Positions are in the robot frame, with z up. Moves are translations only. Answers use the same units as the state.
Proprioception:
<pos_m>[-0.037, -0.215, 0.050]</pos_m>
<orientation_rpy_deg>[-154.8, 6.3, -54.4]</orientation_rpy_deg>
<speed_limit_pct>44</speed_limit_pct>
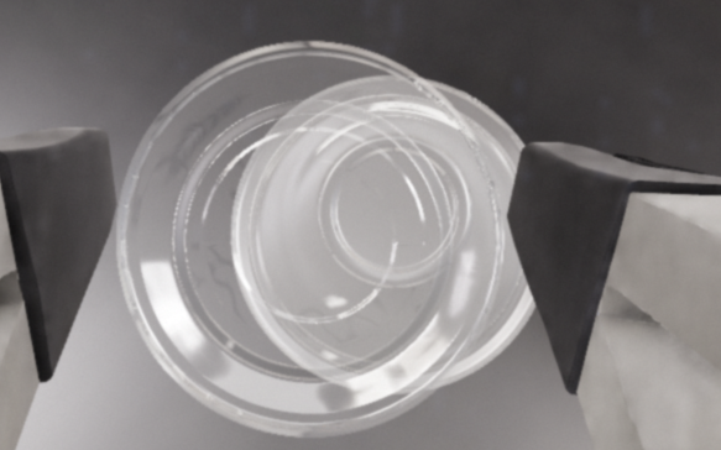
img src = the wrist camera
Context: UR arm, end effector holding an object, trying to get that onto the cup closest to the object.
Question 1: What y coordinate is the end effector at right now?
-0.215
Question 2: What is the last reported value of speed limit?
44%
